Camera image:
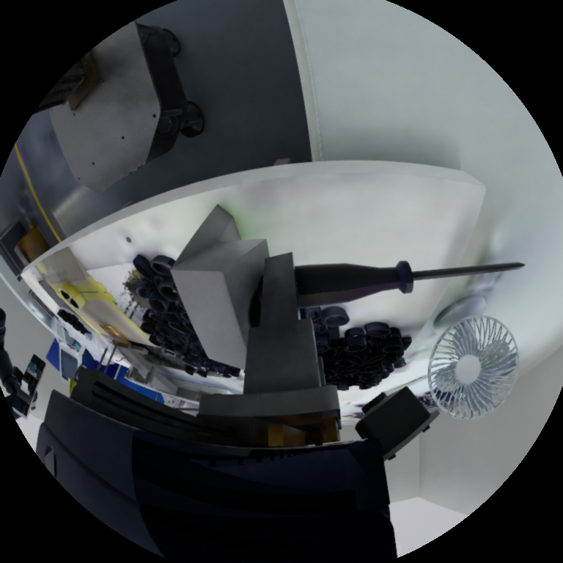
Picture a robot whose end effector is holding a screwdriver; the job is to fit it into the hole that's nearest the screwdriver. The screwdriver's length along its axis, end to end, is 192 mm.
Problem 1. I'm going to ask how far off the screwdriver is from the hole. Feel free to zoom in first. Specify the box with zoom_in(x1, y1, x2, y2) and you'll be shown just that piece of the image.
zoom_in(190, 170, 440, 420)
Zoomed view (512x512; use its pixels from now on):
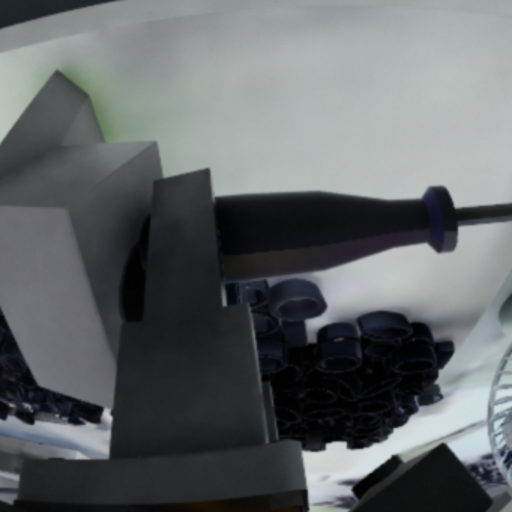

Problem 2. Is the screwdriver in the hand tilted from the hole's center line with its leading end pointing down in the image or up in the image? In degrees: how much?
down, 8°

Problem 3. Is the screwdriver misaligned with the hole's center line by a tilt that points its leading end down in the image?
yes

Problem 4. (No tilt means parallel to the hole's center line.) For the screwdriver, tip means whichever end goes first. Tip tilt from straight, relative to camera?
2° toward the camera.

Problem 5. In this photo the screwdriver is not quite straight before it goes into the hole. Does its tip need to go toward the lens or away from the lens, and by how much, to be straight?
Away from the lens, 2°

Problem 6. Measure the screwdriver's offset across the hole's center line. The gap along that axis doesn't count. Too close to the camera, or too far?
Too close.

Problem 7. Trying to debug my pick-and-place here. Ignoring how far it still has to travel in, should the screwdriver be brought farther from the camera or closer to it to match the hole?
Farther

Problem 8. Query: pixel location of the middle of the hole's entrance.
(147, 284)

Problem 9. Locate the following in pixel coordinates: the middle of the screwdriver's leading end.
(152, 245)

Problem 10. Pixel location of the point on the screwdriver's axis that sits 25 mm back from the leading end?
(229, 239)

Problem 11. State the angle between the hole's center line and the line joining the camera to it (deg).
63°

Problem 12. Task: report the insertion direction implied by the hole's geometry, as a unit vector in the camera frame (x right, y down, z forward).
[-0.92, -0.05, 0.38]

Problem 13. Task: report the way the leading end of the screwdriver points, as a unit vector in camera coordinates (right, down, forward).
[-0.94, 0.09, 0.33]

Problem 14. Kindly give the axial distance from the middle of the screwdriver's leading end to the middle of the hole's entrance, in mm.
1.3 mm

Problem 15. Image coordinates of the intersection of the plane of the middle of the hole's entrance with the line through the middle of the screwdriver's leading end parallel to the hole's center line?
(148, 245)
